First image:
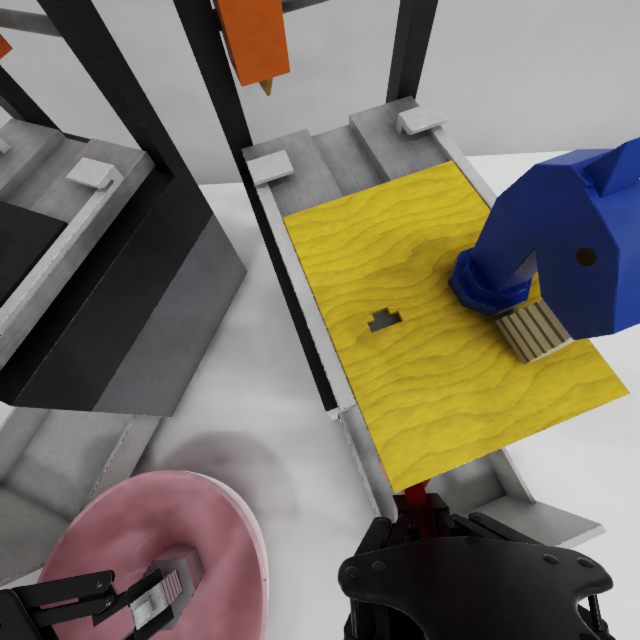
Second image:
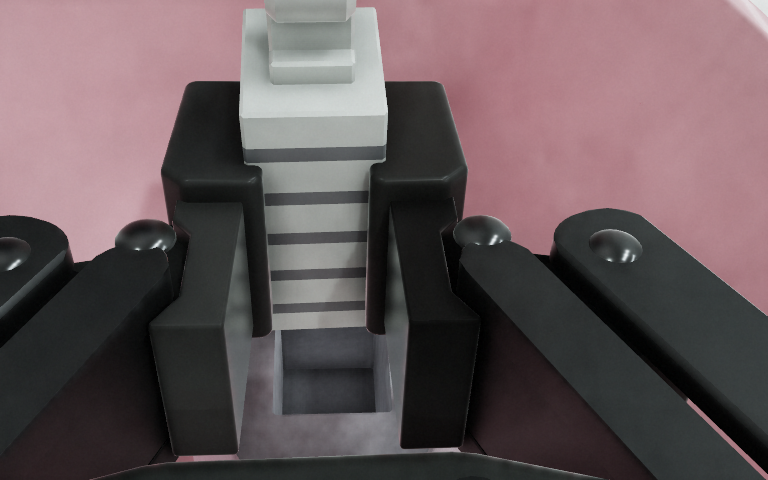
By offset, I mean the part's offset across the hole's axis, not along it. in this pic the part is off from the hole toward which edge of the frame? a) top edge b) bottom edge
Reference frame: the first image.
a
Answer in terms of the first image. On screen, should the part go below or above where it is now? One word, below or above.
below
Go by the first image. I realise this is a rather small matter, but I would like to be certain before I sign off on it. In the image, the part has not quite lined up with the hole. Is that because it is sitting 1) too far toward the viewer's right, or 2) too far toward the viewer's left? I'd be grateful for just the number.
1
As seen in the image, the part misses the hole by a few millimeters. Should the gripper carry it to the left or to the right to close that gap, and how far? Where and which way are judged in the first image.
To the left, 1.1 mm
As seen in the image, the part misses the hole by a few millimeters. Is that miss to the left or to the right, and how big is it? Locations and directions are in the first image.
To the right, 1.1 mm
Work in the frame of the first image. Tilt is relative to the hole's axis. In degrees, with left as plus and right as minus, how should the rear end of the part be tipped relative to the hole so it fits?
-4°
